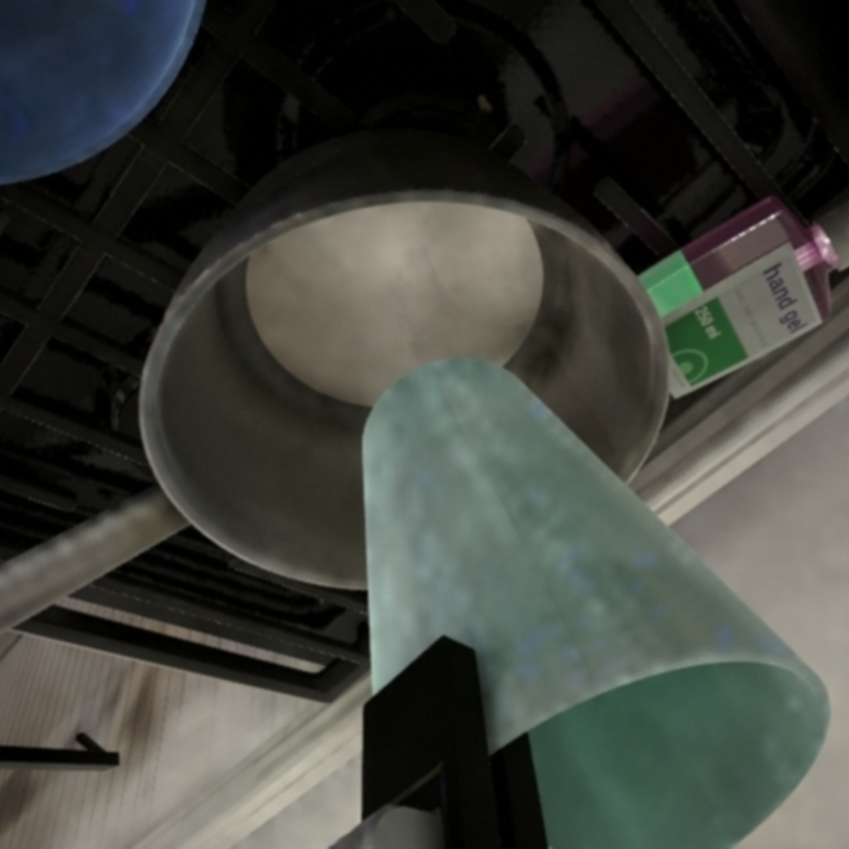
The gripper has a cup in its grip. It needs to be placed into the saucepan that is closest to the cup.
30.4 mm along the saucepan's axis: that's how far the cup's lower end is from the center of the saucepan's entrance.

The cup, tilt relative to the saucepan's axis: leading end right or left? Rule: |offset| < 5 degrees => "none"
left
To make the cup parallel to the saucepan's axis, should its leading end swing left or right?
right
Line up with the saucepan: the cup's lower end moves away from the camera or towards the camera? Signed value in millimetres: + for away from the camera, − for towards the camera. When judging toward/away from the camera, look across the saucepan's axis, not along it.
29.1
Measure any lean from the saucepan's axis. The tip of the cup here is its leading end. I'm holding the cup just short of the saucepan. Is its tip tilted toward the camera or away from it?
Away from the camera.
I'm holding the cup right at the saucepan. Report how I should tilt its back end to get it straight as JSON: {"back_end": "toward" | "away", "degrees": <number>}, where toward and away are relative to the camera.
{"back_end": "away", "degrees": 6}
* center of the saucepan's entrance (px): [423, 436]
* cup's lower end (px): [449, 430]
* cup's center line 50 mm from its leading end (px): [496, 536]
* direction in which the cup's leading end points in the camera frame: [-0.32, -0.55, 0.77]
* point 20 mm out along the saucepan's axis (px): [430, 474]
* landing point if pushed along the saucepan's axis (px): [436, 372]
